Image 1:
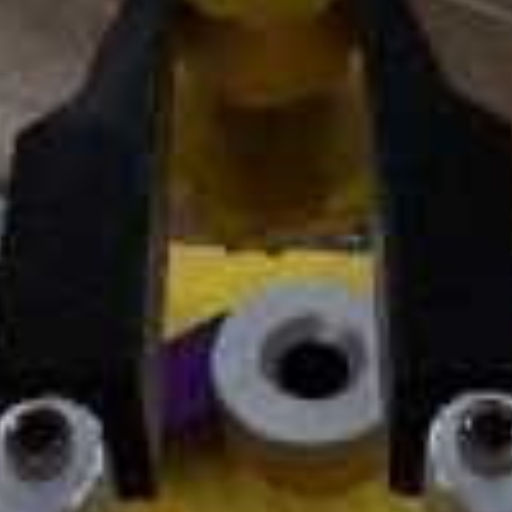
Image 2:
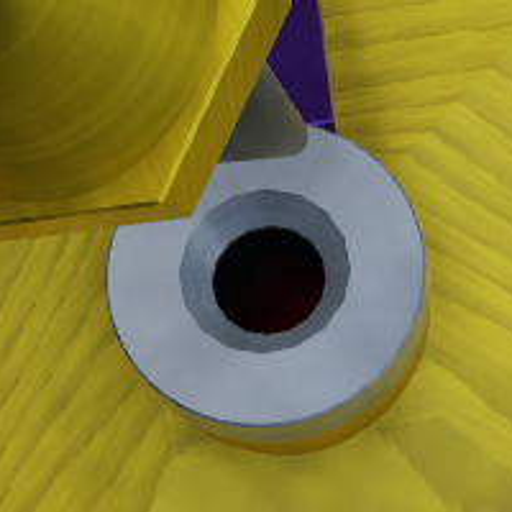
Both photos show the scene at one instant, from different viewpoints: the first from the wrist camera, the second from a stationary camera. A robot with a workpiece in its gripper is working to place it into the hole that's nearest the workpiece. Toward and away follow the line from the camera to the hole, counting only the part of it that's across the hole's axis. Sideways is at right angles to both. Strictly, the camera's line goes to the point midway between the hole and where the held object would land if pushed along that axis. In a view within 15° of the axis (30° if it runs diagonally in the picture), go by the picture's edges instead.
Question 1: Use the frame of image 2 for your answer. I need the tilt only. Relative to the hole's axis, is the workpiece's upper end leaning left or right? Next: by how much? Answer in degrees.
20 degrees left
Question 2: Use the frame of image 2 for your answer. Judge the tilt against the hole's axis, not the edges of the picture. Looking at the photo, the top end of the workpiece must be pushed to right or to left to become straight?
right
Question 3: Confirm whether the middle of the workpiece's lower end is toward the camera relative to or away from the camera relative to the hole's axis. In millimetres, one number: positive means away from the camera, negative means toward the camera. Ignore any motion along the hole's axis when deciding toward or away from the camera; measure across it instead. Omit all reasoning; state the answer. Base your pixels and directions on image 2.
4.7
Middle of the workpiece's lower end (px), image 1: [272, 247]
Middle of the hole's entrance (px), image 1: [313, 356]
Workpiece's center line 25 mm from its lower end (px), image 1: [270, 163]
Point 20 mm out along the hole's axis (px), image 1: [309, 255]
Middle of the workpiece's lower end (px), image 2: [290, 137]
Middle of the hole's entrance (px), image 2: [264, 270]
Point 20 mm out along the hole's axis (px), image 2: [229, 194]
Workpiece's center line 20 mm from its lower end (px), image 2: [176, 79]
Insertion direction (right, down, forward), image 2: [0.07, 0.23, 0.97]
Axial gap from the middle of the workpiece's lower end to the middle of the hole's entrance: 15.5 mm
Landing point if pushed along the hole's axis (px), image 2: [313, 199]
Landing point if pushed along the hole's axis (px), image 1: [276, 324]
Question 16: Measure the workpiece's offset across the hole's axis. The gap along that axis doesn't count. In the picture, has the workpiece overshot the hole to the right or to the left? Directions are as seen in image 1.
It has overshot to the left.
